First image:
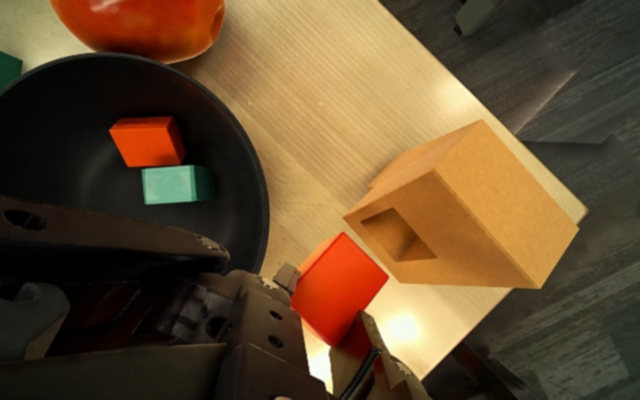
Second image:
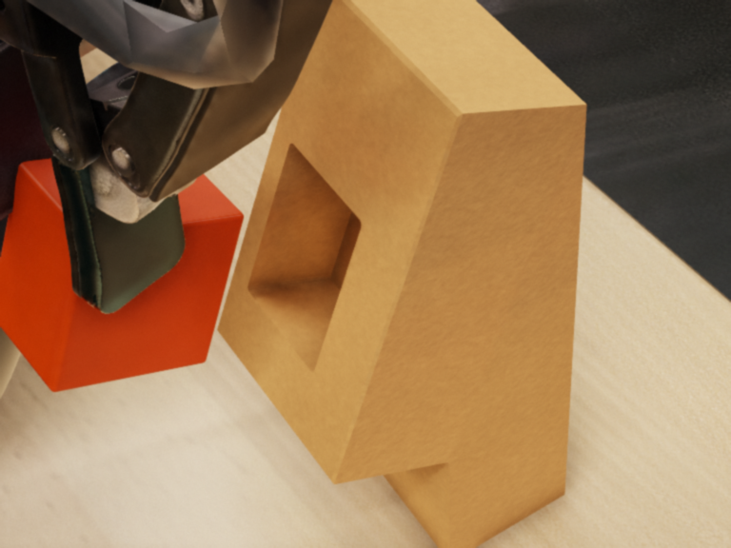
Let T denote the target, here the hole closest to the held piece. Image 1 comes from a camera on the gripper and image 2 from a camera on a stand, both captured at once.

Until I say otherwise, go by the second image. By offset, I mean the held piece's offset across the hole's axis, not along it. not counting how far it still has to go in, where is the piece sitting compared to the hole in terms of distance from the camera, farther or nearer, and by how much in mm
farther, 6.8 mm
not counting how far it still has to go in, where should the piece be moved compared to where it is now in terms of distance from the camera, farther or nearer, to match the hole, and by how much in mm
nearer, 6.8 mm
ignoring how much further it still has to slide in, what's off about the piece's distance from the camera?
it's too far
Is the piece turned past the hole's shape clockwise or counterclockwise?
counterclockwise
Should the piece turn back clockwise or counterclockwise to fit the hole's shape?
clockwise
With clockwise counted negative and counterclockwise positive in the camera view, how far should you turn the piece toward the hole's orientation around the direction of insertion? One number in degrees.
-2°
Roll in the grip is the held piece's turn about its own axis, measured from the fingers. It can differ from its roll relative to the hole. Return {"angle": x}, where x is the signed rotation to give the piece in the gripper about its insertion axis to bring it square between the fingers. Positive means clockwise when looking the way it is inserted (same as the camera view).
{"angle": -3}
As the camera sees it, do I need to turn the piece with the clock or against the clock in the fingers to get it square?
against
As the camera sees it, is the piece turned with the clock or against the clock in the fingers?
with
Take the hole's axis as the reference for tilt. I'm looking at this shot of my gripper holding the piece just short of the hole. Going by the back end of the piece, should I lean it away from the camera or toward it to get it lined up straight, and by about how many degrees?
Away from the camera, 3°
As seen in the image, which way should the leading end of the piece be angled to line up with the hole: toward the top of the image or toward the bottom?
bottom
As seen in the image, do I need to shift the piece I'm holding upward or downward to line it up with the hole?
downward
